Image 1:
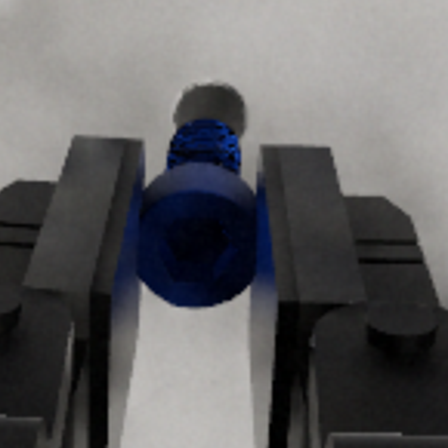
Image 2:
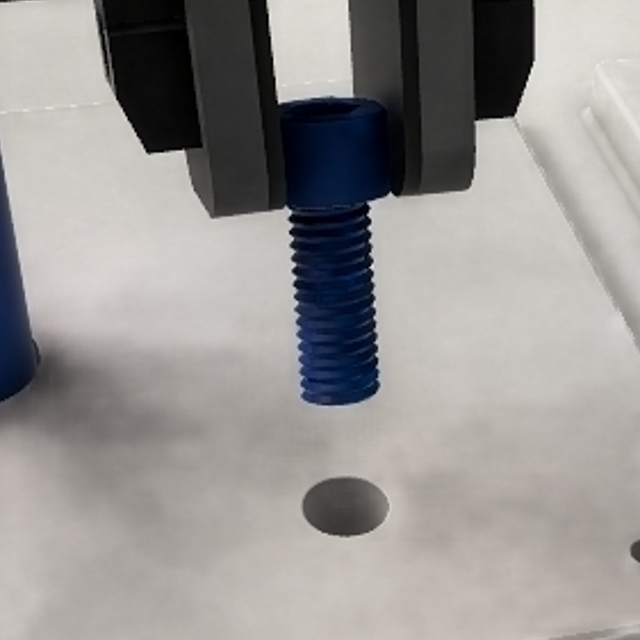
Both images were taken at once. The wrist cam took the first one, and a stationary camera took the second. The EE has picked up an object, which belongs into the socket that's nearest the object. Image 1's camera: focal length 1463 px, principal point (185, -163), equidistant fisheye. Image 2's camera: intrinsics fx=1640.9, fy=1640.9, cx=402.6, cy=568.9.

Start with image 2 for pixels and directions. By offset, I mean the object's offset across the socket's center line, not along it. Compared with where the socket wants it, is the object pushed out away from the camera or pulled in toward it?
Pushed out
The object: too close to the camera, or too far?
Too far
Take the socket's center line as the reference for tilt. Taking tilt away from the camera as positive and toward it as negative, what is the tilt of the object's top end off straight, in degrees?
+19.9°
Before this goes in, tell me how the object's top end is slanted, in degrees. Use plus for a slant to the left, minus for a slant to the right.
+3.4°
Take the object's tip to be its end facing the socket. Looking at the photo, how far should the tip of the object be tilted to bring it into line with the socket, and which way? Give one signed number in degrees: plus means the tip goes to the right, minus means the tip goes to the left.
-3.4°
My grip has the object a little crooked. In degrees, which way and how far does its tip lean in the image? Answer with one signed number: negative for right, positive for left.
-3.4°
